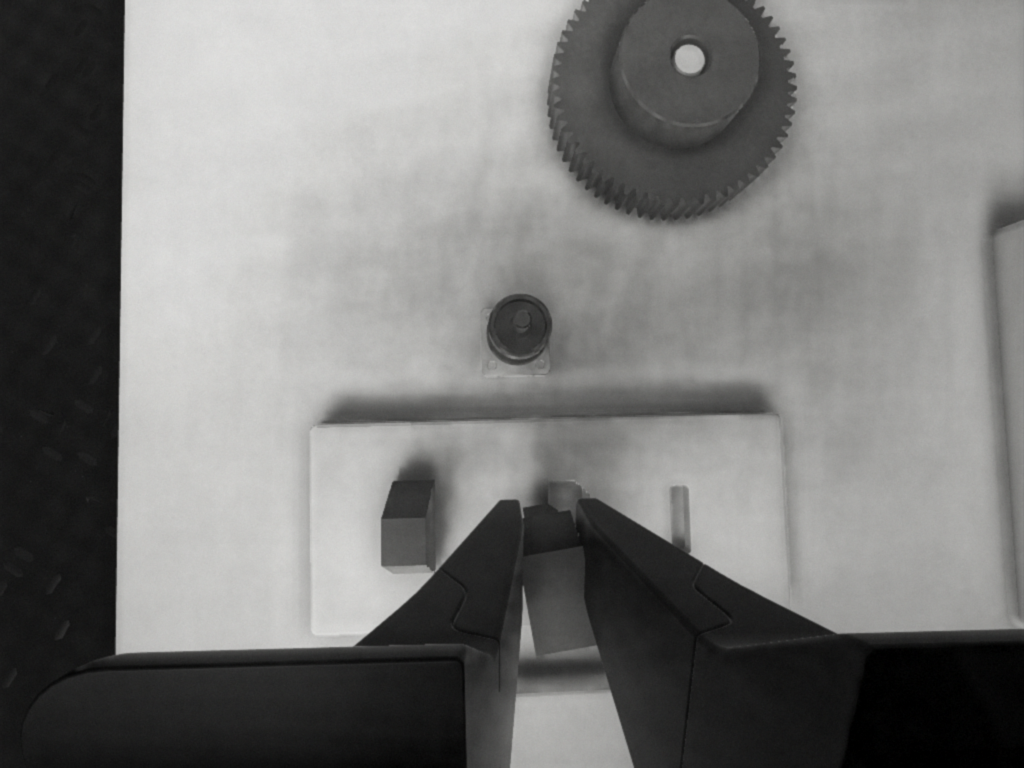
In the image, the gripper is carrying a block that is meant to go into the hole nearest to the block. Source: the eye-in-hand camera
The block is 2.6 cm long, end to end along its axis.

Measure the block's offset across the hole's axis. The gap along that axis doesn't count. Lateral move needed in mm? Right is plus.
6 mm

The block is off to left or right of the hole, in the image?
Left

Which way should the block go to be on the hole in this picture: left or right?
right

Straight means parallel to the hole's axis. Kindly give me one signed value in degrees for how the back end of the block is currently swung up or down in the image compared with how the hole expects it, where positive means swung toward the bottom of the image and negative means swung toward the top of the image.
+13.7°

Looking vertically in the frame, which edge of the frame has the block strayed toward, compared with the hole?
The bottom edge
